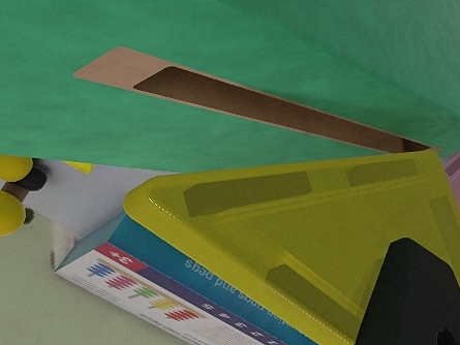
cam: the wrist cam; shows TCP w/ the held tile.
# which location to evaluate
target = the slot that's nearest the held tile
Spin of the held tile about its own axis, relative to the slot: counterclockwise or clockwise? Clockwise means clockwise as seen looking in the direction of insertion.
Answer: Counterclockwise
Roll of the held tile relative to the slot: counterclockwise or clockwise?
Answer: Counterclockwise
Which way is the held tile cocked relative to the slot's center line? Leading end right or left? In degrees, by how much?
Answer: 8 degrees left
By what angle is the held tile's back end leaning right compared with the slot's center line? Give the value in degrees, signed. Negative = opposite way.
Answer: +8
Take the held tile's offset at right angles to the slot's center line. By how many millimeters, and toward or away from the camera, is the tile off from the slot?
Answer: 2.6 mm toward the camera.
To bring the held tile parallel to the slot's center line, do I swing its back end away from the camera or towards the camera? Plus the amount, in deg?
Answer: 4 degrees towards
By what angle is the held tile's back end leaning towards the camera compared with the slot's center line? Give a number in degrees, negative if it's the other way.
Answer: -4
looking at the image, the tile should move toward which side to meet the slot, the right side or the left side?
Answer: the right side
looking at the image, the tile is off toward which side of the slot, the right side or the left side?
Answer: the left side
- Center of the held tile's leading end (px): (329, 163)
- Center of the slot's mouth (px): (330, 127)
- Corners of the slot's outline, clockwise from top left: (130, 87), (170, 65), (432, 147), (405, 156)
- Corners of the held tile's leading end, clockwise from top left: (120, 192), (147, 175), (436, 148), (416, 157)
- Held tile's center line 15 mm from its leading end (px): (359, 249)
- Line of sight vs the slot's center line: 72 degrees
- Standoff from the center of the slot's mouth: 7.1 mm
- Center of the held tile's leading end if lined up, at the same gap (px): (337, 165)
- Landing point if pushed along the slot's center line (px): (322, 124)
